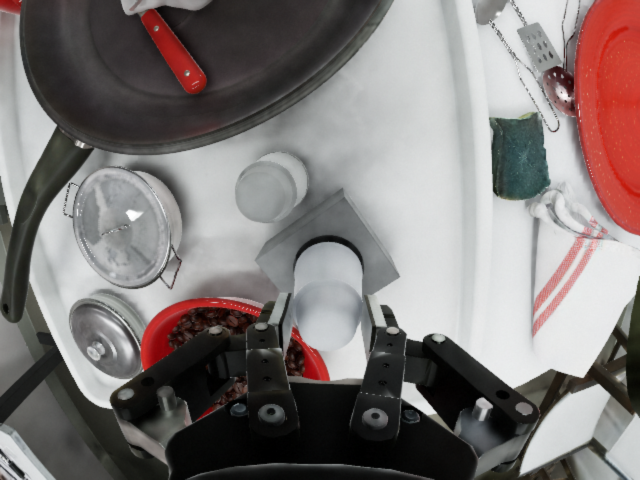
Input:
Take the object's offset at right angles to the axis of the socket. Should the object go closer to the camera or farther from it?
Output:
Closer

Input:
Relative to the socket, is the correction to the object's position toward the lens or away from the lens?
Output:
Toward the lens

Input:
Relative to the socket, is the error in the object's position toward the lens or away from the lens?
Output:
Away from the lens
